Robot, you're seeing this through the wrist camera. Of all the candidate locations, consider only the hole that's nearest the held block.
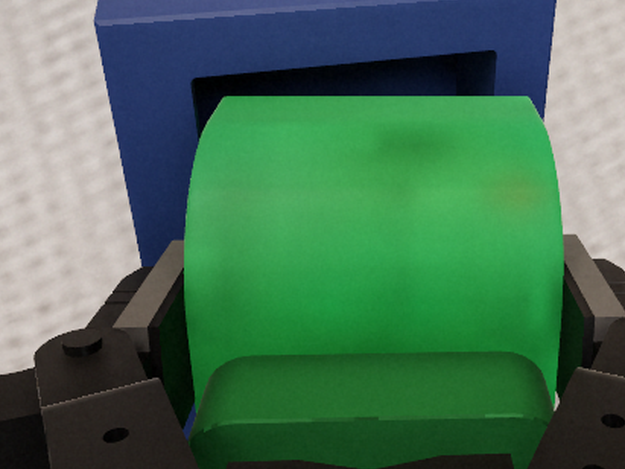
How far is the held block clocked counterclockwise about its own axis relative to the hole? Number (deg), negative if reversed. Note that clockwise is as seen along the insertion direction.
-1.0

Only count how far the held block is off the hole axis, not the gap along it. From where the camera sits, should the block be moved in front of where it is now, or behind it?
in front

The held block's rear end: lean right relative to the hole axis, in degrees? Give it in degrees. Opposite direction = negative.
-10.2

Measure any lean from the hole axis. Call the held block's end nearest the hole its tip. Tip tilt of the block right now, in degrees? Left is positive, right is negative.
-10.2°

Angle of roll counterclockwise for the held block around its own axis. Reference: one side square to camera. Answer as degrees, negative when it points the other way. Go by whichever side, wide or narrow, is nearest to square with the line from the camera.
1.4

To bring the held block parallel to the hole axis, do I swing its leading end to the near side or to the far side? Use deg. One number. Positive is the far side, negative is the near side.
-12.5

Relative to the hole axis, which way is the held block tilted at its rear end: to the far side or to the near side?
near side

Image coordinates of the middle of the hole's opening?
x=354, y=194

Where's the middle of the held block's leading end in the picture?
x=378, y=235

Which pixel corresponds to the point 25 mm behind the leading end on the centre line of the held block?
x=377, y=297

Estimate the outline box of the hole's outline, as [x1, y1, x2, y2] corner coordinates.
[189, 49, 497, 326]

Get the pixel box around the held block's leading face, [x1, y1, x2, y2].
[221, 96, 531, 359]

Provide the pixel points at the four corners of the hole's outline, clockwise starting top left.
x=189, y=78, x=497, y=49, x=480, y=282, x=224, y=326

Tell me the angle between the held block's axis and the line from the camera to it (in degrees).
27.1

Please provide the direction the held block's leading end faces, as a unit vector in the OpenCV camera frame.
[-0.05, -0.36, 0.93]

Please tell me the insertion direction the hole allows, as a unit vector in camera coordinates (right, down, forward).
[-0.28, -0.48, 0.83]

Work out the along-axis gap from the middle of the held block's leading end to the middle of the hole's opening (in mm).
13.0

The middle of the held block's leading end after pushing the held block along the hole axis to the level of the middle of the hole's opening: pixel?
x=366, y=202
